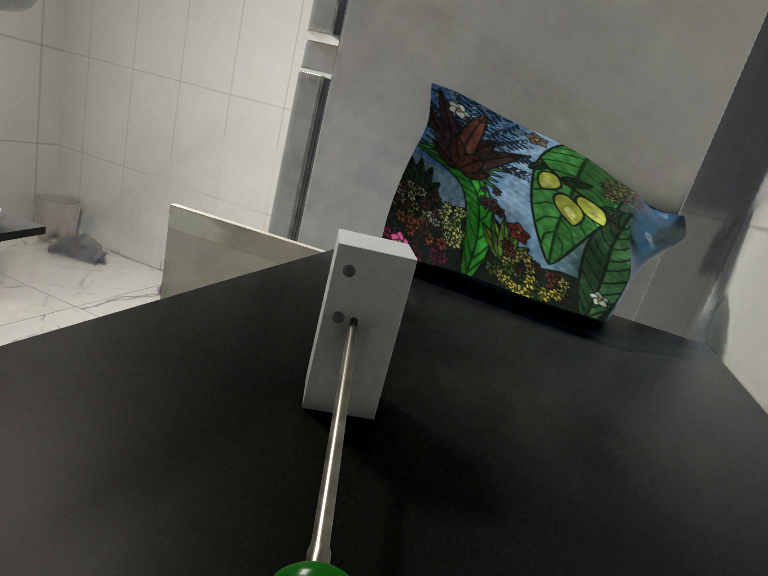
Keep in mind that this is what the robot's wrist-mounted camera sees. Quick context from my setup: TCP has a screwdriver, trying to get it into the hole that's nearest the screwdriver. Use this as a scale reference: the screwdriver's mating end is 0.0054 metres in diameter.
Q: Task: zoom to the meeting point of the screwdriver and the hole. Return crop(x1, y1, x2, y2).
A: crop(300, 280, 400, 380)
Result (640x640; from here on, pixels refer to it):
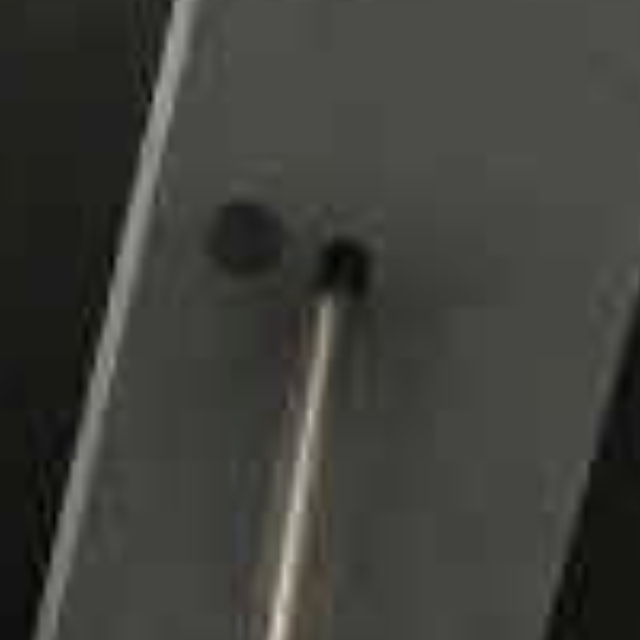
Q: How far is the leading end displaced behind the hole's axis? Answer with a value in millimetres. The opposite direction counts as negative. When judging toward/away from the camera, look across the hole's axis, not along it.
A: -0.2
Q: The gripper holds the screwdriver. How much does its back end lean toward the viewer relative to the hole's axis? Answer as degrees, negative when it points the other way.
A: -6
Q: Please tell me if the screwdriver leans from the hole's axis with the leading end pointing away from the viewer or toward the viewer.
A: Toward
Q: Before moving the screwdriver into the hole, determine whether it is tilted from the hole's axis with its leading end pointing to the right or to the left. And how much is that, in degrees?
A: Right, 6 degrees
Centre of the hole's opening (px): (245, 238)
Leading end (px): (347, 241)
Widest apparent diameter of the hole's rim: 82 px
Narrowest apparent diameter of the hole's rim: 76 px
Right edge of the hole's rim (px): (286, 236)
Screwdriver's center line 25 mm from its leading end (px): (323, 393)
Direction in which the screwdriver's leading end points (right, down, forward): [0.02, -0.41, 0.91]
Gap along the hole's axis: 2.2 mm
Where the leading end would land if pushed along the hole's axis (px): (346, 232)
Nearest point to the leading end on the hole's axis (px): (245, 248)
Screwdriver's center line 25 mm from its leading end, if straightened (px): (356, 362)
